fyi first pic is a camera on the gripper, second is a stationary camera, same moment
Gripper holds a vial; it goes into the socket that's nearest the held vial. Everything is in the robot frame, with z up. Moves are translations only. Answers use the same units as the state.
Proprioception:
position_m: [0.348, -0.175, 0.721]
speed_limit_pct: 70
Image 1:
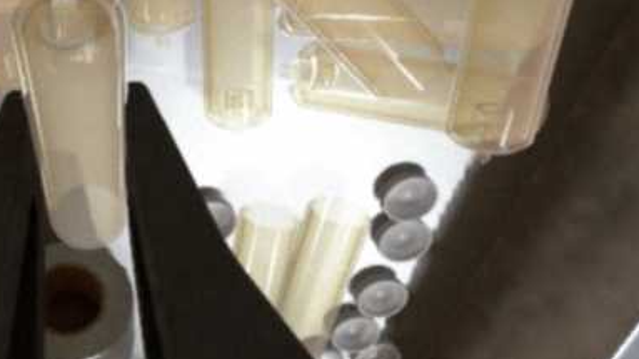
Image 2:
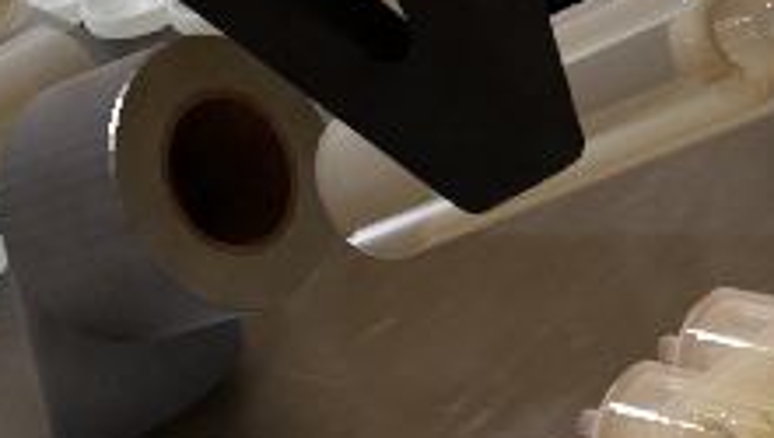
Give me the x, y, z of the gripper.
[0.348, -0.175, 0.721]
